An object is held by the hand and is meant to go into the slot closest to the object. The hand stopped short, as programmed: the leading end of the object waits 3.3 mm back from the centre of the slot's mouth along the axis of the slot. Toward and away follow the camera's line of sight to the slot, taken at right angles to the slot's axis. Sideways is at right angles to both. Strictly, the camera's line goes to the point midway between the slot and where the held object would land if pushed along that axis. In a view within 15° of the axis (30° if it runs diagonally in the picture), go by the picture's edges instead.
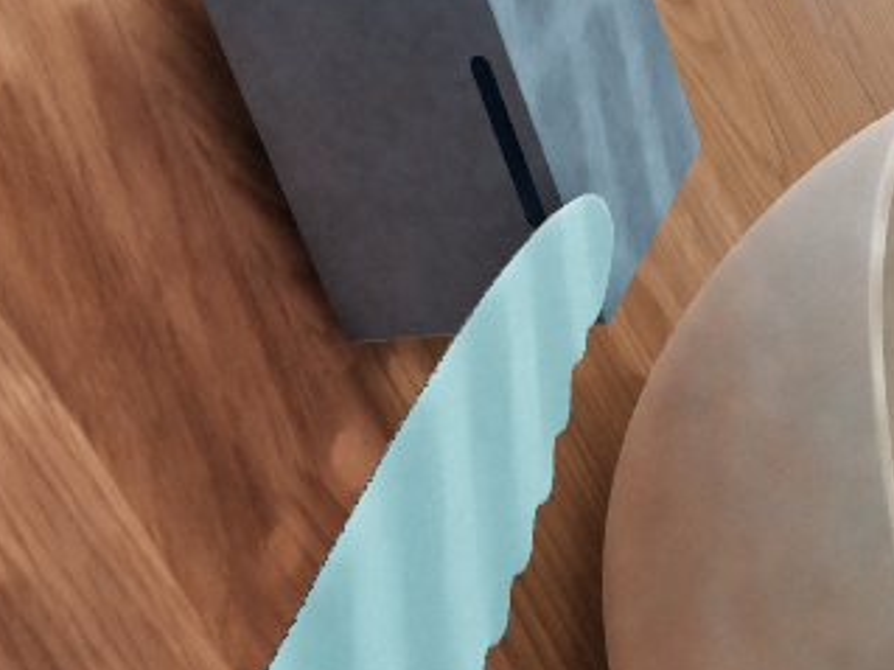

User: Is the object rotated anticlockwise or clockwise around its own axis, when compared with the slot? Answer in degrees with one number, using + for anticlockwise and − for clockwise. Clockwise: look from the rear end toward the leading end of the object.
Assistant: -6
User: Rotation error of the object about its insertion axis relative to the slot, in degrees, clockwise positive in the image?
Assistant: +6
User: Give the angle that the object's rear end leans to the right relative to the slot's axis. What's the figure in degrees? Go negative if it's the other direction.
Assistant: +1
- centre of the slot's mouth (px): [508, 143]
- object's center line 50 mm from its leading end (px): [490, 432]
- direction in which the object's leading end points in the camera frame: [0.35, -0.45, 0.82]
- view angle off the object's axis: 38°
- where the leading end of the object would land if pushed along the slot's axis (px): [614, 202]
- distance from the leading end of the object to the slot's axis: 18 mm
